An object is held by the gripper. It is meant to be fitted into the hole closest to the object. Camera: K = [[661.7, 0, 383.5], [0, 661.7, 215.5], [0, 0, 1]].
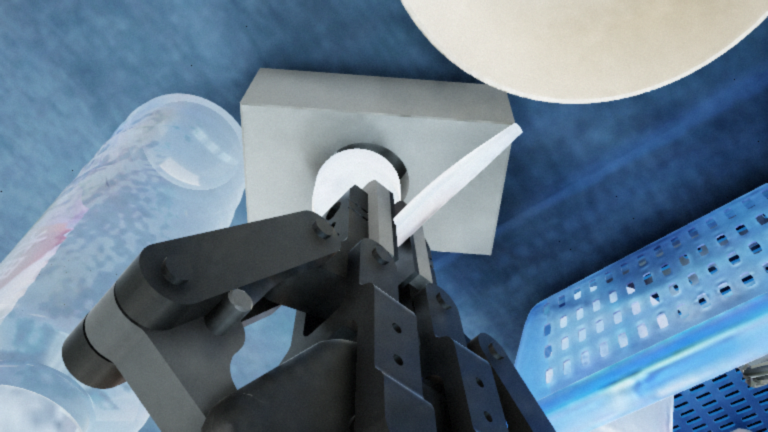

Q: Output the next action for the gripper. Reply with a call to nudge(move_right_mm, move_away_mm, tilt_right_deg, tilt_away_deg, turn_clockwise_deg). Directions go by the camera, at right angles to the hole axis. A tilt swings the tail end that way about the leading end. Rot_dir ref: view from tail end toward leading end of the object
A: nudge(2.5, -0.4, -2, 3, 0)
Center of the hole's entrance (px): [365, 182]
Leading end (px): [358, 185]
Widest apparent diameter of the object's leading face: 83 px
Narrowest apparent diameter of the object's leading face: 74 px
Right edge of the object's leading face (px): [399, 190]
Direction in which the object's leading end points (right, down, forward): [0.00, -0.50, 0.87]
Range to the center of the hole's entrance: 24.5 cm
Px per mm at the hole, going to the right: 2.7
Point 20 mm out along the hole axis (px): [361, 211]
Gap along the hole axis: 2.4 mm
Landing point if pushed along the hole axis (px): [358, 182]
